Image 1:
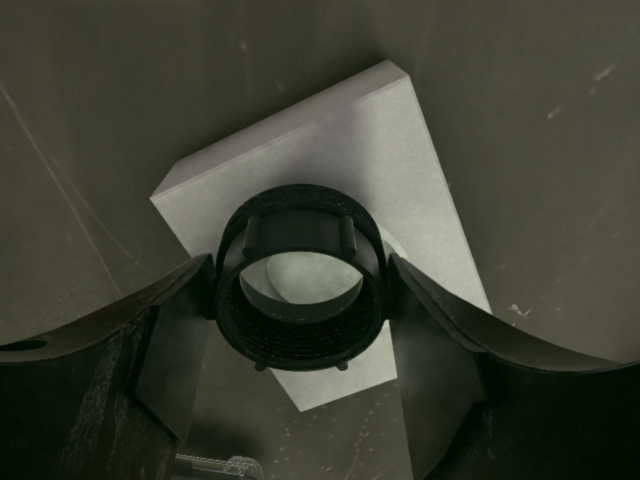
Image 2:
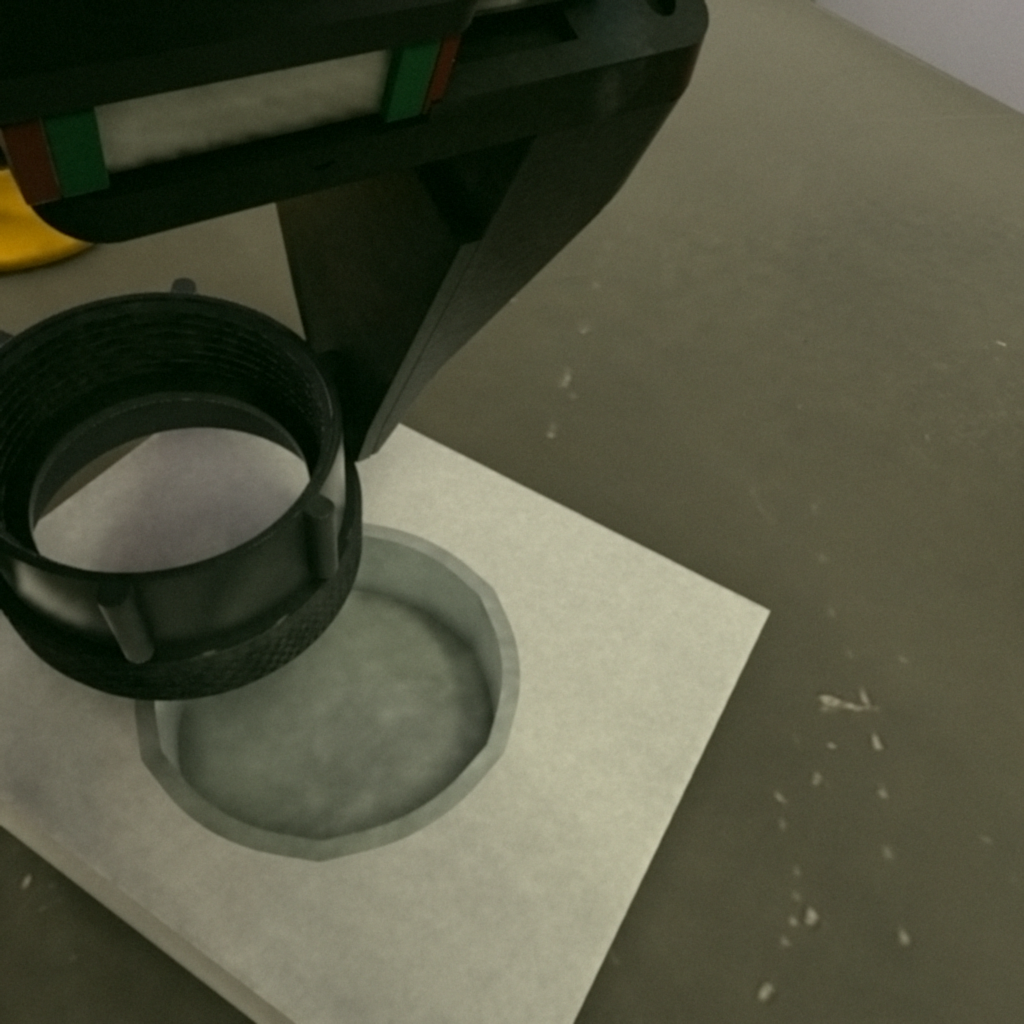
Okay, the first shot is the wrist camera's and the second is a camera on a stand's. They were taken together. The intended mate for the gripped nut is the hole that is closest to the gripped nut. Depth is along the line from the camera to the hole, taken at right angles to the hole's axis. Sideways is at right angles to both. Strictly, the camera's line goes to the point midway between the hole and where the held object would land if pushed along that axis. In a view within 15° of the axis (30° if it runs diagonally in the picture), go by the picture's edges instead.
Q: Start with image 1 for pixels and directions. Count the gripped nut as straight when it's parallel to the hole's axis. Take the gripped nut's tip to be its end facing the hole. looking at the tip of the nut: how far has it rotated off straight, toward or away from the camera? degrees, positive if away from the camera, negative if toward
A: -6°

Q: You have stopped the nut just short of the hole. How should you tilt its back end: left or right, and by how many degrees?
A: Right, 2°

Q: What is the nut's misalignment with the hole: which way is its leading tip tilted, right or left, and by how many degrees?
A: Right, 2 degrees

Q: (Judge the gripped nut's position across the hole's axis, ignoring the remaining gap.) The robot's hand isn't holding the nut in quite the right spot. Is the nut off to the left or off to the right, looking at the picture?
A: It's off to the left.

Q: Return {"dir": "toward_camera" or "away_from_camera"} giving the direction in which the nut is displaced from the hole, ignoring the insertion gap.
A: {"dir": "toward_camera"}

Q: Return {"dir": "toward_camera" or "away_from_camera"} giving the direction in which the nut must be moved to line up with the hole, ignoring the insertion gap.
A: {"dir": "away_from_camera"}

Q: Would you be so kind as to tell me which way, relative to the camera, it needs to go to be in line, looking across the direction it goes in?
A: Away from the camera
